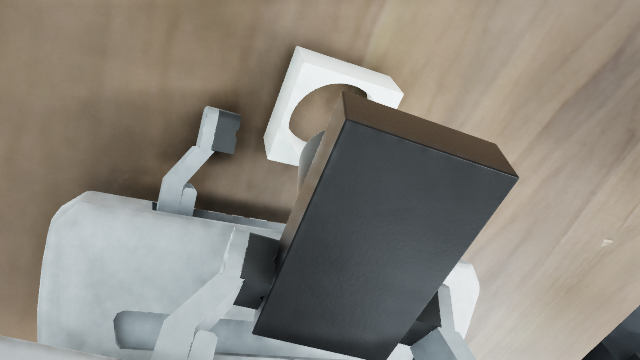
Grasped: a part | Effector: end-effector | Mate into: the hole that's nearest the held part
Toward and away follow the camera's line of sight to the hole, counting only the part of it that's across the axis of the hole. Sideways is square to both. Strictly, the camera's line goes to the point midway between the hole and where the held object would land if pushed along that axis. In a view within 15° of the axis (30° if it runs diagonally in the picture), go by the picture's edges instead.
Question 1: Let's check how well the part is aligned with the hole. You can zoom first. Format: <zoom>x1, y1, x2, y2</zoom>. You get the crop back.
<zoom>170, 50, 480, 360</zoom>
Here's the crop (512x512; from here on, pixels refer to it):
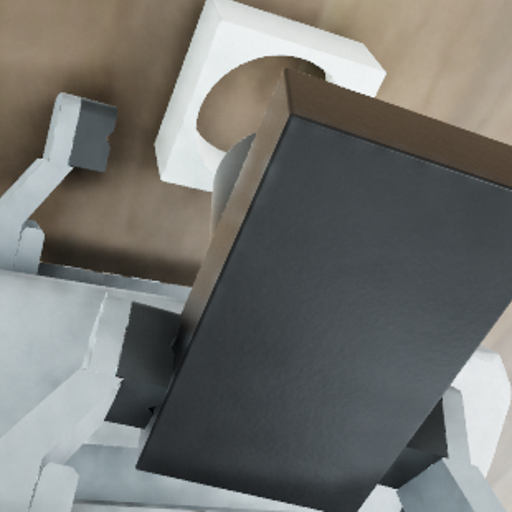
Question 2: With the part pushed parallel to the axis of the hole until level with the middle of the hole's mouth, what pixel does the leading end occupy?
(266, 145)
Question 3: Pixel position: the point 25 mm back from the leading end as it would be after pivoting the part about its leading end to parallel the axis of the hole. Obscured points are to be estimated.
(311, 252)
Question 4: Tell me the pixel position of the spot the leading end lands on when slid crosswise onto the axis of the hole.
(291, 171)
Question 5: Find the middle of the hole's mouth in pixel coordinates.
(271, 127)
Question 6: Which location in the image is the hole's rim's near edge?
(244, 62)
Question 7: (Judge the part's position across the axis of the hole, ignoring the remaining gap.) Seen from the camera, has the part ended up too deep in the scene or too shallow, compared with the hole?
Too deep
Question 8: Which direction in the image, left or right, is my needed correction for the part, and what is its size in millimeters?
Right, 3.1 mm
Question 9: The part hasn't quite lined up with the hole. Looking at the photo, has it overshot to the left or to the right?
It has overshot to the left.
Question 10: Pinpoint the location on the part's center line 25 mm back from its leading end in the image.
(291, 249)
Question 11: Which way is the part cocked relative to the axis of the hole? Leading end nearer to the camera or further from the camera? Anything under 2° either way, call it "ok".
further
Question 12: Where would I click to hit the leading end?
(285, 190)
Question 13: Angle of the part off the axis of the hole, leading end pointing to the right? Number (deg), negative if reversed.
+9
